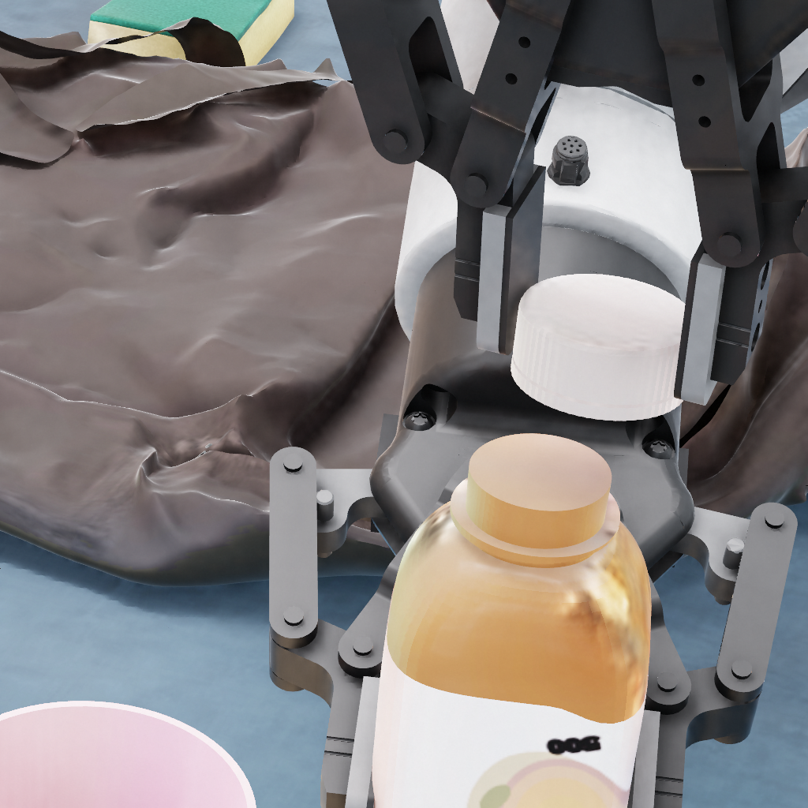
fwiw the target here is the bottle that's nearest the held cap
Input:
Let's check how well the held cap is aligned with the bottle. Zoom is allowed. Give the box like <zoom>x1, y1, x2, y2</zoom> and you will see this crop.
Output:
<zoom>350, 250, 780, 680</zoom>
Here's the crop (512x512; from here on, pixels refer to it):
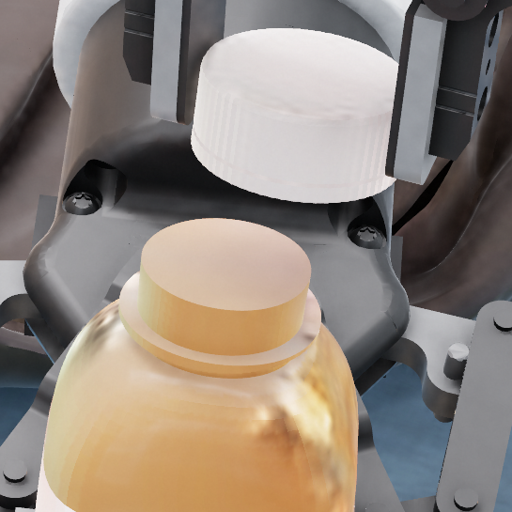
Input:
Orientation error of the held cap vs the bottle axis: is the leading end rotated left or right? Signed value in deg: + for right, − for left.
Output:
-1
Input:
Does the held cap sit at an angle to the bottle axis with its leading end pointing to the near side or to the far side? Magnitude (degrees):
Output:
Near side, 4°
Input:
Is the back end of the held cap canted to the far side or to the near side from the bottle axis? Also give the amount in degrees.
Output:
Far side, 4°
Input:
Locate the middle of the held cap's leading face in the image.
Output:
(295, 154)
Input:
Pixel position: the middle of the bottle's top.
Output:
(227, 262)
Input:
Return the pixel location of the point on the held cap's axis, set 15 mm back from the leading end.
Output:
(306, 80)
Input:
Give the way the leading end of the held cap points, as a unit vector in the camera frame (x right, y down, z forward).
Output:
[-0.10, 0.88, 0.46]
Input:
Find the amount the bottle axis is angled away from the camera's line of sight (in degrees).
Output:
58°
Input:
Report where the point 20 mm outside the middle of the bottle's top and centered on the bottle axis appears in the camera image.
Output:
(238, 171)
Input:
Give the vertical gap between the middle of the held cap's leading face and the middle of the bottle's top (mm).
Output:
25.1 mm
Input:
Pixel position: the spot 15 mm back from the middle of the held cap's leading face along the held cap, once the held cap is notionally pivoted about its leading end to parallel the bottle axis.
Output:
(305, 82)
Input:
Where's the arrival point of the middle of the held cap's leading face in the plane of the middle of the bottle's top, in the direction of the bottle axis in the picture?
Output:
(280, 269)
